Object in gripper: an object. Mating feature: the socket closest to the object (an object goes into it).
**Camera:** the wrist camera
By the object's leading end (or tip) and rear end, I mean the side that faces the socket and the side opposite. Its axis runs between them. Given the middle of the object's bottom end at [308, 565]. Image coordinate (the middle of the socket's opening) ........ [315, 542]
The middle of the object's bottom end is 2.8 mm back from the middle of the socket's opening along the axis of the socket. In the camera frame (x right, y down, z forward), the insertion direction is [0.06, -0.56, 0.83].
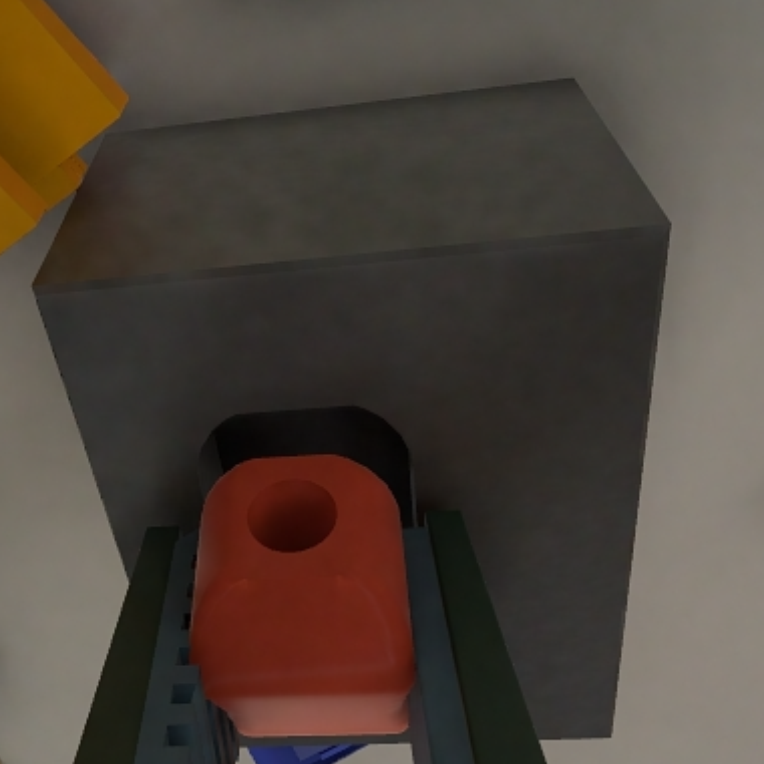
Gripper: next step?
Swing the object's rear end 6° to the near side, pivoting on its leading end. Then slide it straight in.

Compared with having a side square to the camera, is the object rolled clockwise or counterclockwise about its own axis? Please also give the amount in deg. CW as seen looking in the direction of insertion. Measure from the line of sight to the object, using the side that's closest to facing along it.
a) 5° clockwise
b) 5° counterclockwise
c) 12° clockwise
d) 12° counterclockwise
b

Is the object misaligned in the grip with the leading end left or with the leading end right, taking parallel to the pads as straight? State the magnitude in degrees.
1° right

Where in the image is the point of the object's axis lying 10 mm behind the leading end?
[309, 652]

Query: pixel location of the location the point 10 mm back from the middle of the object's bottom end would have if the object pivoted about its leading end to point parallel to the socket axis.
[307, 646]

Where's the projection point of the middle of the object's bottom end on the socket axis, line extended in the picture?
[314, 562]

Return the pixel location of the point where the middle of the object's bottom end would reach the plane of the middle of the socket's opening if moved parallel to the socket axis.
[309, 545]
